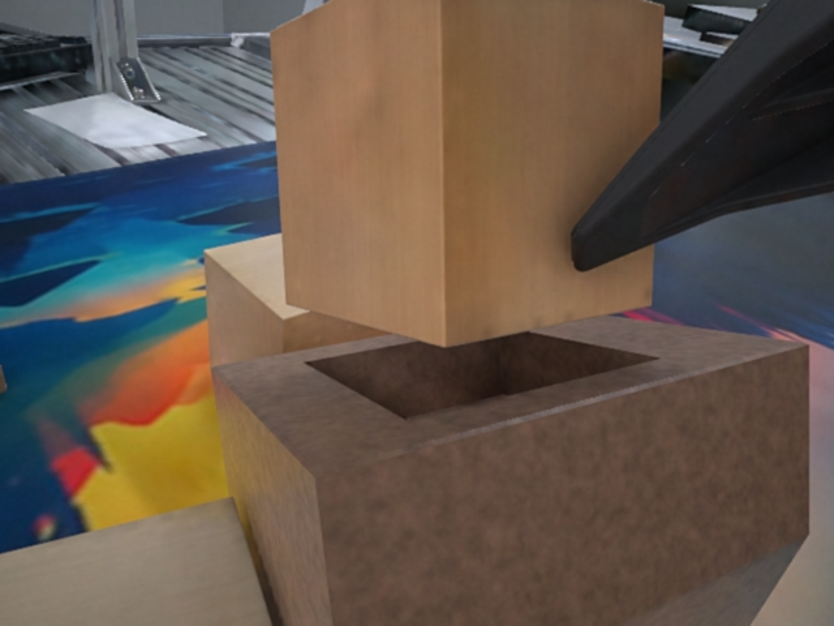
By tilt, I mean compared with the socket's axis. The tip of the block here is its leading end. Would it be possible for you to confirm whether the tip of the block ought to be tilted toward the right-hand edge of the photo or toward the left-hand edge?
It ought to be tilted toward the right-hand edge.
